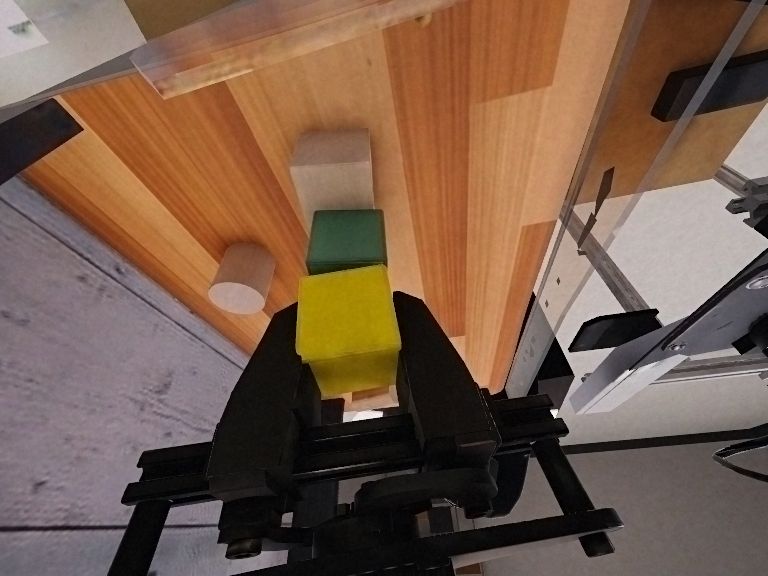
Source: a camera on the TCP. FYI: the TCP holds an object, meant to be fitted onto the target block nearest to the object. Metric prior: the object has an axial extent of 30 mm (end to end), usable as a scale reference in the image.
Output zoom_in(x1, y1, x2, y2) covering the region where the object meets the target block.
zoom_in(250, 240, 440, 430)
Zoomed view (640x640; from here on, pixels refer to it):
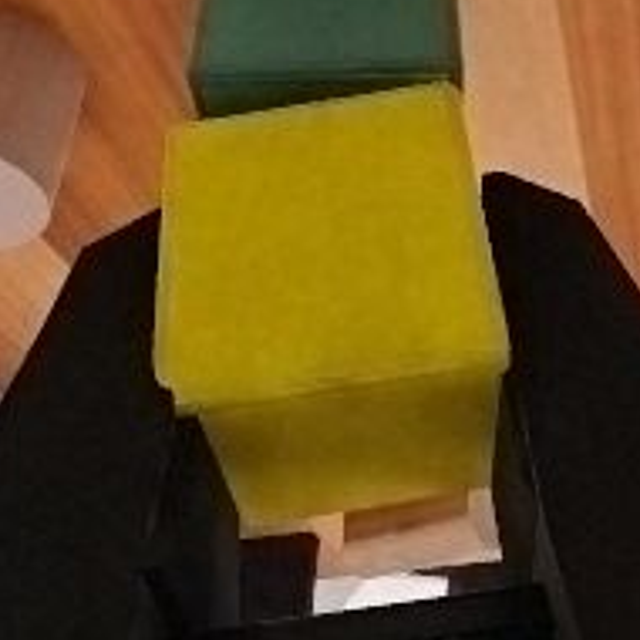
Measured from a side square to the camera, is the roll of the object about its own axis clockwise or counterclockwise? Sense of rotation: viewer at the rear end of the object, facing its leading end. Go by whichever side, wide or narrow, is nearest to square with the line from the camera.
Counterclockwise
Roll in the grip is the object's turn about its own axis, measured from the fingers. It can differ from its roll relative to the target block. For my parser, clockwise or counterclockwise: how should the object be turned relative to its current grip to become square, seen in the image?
clockwise
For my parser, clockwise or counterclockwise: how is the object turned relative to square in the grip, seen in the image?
counterclockwise
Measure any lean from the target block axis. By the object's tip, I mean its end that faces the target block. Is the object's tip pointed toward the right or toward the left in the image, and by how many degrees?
Toward the left, 5°
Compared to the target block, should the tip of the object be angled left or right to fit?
Right.
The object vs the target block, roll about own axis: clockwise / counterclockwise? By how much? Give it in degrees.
5° counterclockwise
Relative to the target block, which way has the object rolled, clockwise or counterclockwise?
Counterclockwise
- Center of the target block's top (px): (335, 163)
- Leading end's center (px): (335, 184)
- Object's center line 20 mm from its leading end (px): (348, 349)
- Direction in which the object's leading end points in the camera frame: [-0.14, -0.76, 0.63]
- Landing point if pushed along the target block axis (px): (336, 161)
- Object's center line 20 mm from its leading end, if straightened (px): (329, 350)
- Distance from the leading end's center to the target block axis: 0.3 mm
